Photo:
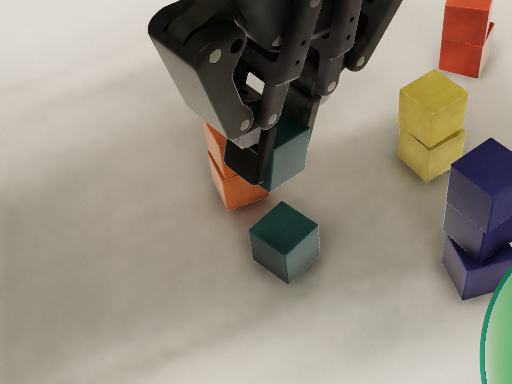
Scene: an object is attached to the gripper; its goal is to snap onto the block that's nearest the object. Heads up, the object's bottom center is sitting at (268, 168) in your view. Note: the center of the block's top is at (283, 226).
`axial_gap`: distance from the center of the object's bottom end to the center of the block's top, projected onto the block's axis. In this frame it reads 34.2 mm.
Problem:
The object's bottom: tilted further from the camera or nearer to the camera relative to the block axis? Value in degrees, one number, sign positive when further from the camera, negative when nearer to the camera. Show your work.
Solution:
If it were straight, the object would be seen about 43° from end-on
It's seen about 51° from end-on
Its back end leans 51 - 43 = 8° further from the camera, so its bottom points nearer to the camera
=> -8

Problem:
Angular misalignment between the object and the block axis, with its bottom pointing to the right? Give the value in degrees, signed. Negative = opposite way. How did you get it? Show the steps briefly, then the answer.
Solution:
Bottom at (268, 168)
10 mm back along its center line: (269, 152)
If it were straight, that would be at (266, 154)
The difference has a component of 3.5 px to the right
At about 2.14 px/mm, that's 3.5 / 2.14 = 1.6 mm
Its back end leans asin(1.6 / 10) = 9° that way, so its bottom points to the left
=> -9

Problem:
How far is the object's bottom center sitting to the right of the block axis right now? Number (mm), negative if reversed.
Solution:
-3.9

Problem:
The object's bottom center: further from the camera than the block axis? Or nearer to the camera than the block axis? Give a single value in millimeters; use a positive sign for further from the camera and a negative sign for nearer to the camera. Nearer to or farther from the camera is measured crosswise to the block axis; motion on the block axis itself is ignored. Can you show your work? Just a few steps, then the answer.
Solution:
Bottom at (268, 168), block at (283, 226)
Gap along the axis ≈ 34.2 mm
Pushed straight on, it lands at (273, 213)
Its miss has a component of 14.0 px further from the camera
Scale that way ≈ 1.54 px/mm
Offset = 14.0 / 1.54 = 9.1 mm
=> 9.1

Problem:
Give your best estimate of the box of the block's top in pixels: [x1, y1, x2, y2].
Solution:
[247, 199, 319, 256]

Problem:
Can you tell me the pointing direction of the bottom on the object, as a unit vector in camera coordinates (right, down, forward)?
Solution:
[-0.06, 0.75, 0.65]

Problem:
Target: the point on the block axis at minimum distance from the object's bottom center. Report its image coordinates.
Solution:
(278, 181)
